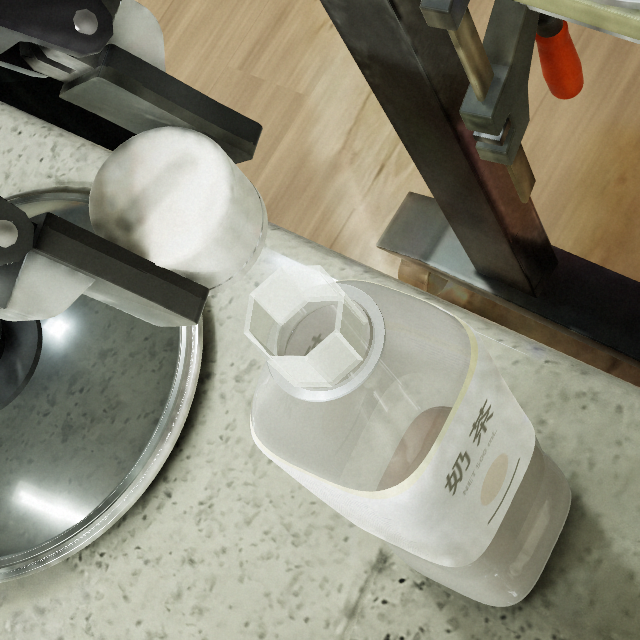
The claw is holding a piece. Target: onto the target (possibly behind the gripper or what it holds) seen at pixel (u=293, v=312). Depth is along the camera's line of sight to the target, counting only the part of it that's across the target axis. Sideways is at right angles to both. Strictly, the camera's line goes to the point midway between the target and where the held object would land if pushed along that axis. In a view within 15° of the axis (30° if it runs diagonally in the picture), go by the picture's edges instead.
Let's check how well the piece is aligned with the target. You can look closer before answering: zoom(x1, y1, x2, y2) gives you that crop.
zoom(100, 100, 460, 460)
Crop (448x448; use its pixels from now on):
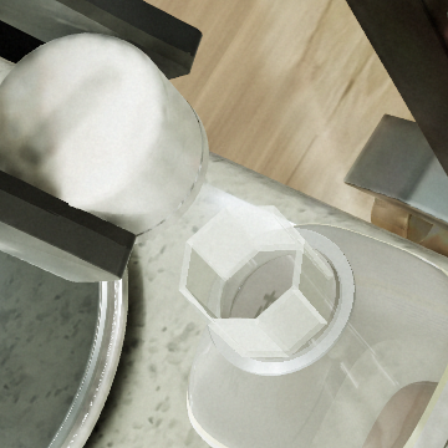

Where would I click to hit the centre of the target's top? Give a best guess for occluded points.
(241, 263)

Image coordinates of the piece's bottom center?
(122, 164)

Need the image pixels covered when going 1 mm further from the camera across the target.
4.5

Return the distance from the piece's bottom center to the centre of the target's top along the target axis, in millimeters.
36

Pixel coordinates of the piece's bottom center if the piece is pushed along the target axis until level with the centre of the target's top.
(201, 247)

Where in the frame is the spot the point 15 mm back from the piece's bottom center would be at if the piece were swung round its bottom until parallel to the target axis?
(84, 124)

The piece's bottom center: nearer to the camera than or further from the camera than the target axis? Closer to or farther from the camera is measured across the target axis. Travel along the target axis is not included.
Further

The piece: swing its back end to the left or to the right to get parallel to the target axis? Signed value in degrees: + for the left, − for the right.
0.1

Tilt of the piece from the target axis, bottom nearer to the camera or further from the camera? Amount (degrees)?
9.1 deg further

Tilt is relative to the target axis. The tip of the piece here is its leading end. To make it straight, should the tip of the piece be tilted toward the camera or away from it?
The tip should be tilted 9.1° toward the camera.
